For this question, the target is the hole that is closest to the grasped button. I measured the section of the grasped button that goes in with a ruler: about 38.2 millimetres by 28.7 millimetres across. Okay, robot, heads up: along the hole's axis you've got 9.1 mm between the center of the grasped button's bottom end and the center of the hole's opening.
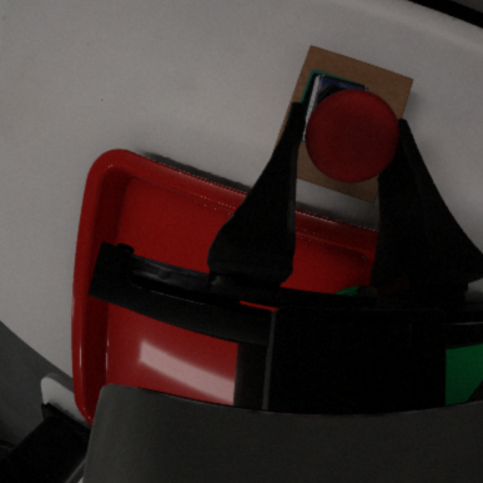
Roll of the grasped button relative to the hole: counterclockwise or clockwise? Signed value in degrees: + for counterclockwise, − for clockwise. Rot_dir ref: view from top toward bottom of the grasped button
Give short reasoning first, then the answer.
Across its bottom, its midline runs from x=325, y=136 to x=339, y=82
Matched to the hole, that would run from x=323, y=135 to x=341, y=82
So it's rolled about 5° counterclockwise
Answer: +5
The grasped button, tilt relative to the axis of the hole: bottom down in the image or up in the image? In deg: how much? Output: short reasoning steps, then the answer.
Bottom at x=332, y=109
50 mm back along its center line: x=346, y=127
If it were straight, that would be at x=332, y=94
The difference has a component of 32.3 px down in the image
At about 2.23 px/mm, that's 32.3 / 2.23 = 14.5 mm
Its top leans asin(14.5 / 50) = 17° that way, so its bottom points up in the image
Answer: 17° up
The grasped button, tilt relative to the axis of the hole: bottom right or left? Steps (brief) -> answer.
Bottom at x=332, y=109
50 mm back along its center line: x=346, y=127
If it were straight, that would be at x=332, y=94
The difference has a component of 13.2 px right
At about 2.25 px/mm, that's 13.2 / 2.25 = 5.9 mm
Its top leans asin(5.9 / 50) = 7° that way, so its bottom points left
Answer: left
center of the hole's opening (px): x=326, y=110
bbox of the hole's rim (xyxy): [290, 71, 361, 151]
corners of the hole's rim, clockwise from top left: x=312, y=71, x=361, y=87, x=340, y=151, x=290, y=134
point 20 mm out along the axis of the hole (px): x=326, y=105
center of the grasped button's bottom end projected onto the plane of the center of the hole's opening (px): x=332, y=111
